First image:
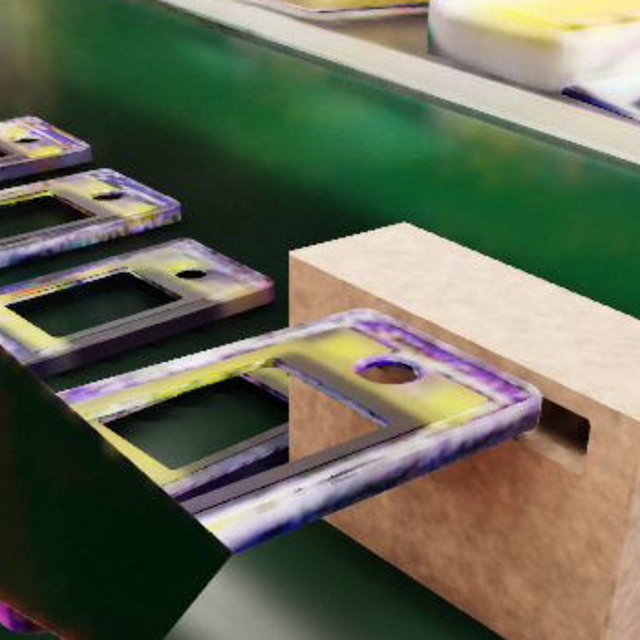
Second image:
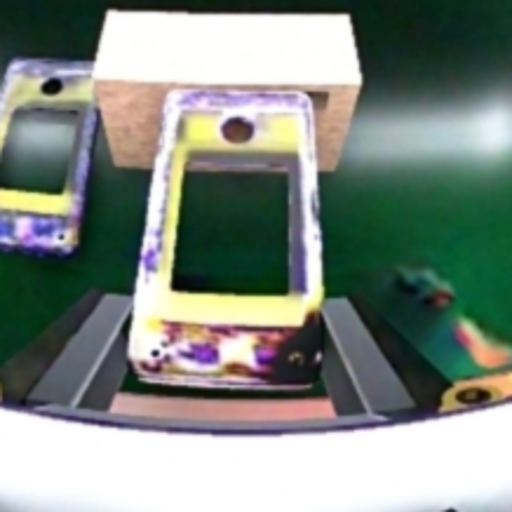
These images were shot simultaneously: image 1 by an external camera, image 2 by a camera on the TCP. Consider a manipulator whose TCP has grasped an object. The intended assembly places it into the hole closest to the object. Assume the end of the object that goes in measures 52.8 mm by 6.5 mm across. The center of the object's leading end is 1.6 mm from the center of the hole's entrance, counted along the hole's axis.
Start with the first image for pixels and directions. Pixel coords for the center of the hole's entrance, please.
[474, 391]
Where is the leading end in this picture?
[453, 360]
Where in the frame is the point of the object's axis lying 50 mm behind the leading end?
[244, 431]
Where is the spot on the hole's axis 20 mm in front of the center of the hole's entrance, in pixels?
[401, 420]
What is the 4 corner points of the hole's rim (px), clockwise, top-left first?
[377, 315], [591, 420], [582, 475], [375, 366]
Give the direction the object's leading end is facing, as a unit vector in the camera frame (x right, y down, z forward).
[0.72, -0.33, 0.61]
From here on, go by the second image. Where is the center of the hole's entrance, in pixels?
[251, 101]
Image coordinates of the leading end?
[238, 95]
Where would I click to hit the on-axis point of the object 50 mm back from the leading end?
[233, 217]
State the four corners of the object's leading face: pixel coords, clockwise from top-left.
[170, 87], [307, 91], [305, 101], [171, 98]
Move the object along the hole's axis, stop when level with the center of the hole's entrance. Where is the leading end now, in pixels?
[238, 92]
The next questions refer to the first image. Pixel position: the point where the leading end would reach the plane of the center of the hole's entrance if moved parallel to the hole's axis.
[459, 358]
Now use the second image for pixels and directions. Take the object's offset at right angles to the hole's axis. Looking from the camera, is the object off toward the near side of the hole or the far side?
Near side
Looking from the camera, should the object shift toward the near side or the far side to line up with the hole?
Far side
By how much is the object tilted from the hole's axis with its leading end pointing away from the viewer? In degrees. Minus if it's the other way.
+1
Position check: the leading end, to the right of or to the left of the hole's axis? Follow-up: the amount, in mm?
Left, 4.7 mm
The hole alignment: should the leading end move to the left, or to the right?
Right
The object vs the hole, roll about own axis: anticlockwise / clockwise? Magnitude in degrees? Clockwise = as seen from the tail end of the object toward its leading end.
Anticlockwise, 1°
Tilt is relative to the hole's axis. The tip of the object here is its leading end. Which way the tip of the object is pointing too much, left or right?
It points too much to the right.
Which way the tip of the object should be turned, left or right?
It should be turned to the left.
